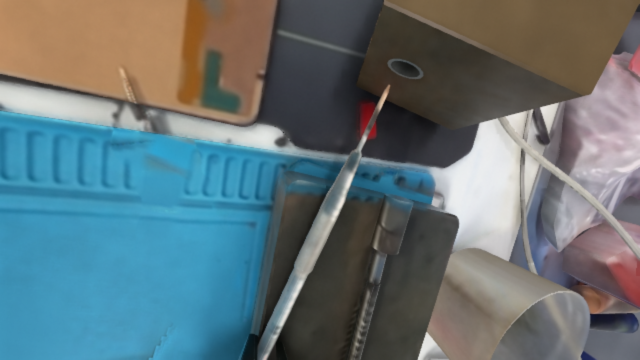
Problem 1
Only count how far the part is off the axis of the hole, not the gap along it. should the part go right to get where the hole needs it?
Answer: yes
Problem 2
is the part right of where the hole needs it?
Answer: no
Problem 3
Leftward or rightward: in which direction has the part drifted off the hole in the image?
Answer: Leftward
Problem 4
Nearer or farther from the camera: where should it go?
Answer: nearer
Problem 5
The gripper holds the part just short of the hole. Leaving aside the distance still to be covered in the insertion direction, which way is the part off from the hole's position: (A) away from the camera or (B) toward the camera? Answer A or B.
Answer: A
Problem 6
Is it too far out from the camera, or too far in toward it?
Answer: Too far out from the camera, 3.9 mm.
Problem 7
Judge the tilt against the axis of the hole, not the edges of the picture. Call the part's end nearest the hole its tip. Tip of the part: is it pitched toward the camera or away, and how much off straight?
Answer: Toward, 4°
